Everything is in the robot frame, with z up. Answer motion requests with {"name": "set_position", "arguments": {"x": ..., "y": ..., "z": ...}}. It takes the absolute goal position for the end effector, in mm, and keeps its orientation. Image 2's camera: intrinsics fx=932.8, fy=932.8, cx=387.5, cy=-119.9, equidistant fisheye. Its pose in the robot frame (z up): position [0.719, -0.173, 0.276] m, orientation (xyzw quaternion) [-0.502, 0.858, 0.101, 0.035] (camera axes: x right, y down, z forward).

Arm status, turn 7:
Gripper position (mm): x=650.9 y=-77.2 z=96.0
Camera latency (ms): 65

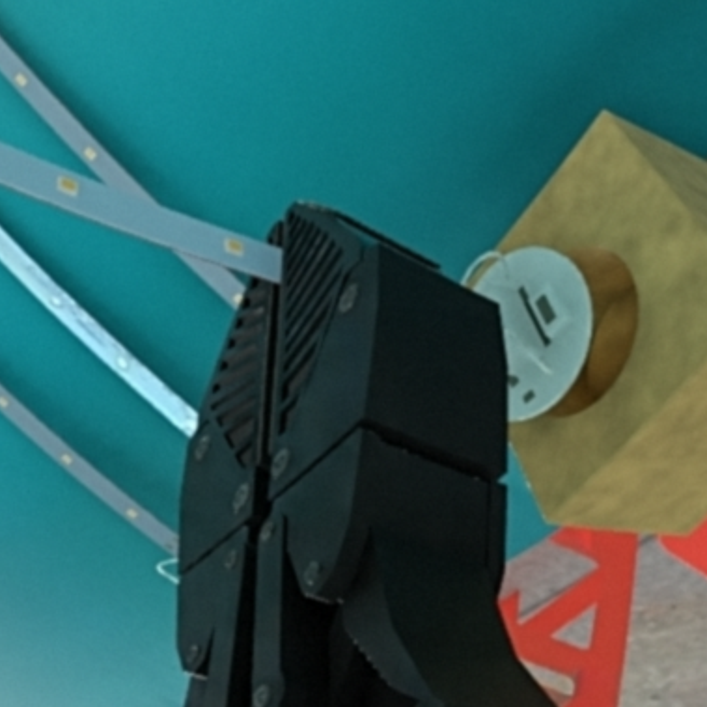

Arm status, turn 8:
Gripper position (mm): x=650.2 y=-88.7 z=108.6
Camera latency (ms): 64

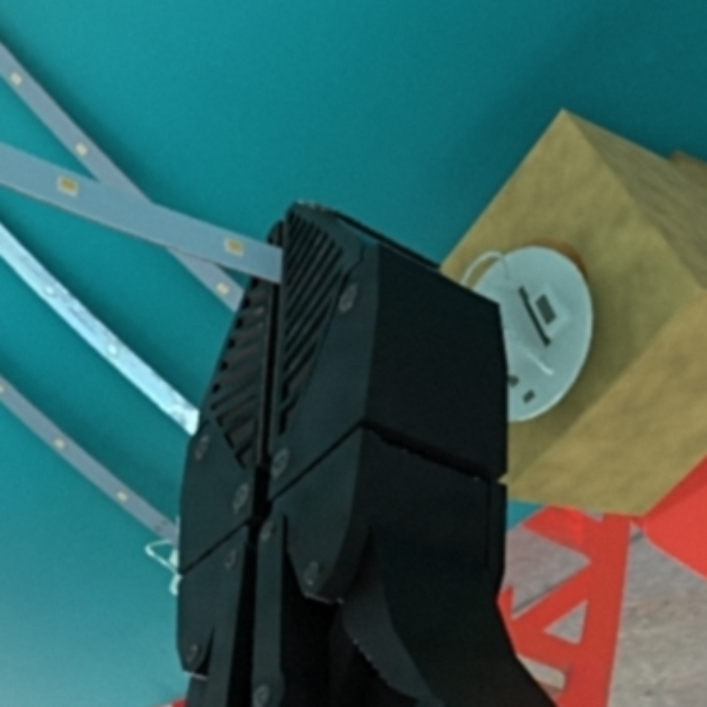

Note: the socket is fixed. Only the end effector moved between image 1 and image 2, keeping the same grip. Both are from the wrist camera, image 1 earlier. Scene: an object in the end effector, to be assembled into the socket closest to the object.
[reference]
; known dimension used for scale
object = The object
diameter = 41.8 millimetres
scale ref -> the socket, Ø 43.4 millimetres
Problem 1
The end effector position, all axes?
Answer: x=650.2 y=-88.7 z=108.6

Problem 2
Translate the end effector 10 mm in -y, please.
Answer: {"name": "set_position", "arguments": {"x": 650.2, "y": -98.7, "z": 108.6}}
